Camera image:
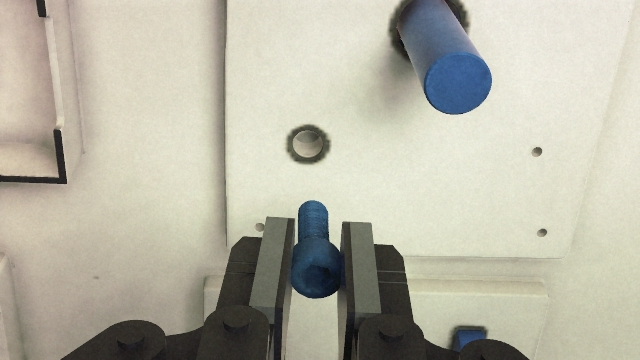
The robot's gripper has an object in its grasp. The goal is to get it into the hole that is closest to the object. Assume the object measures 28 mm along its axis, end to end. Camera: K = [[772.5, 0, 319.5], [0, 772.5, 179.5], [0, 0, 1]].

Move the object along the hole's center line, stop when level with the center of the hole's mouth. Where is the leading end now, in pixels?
[309, 153]
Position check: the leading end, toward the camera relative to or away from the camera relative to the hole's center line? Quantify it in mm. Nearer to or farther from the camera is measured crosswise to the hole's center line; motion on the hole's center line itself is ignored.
Away, 2.9 mm
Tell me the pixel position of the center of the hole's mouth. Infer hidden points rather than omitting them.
[307, 144]
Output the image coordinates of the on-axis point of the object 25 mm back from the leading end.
[316, 270]
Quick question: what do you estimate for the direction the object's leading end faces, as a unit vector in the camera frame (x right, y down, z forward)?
[-0.04, -0.50, 0.86]
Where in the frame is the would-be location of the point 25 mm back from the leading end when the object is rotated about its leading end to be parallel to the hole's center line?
[317, 270]
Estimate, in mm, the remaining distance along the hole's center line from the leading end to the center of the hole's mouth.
33.1 mm
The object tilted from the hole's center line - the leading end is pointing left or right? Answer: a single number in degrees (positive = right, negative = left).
1
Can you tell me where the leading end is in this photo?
[313, 212]
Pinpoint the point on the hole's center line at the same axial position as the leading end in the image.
[311, 203]
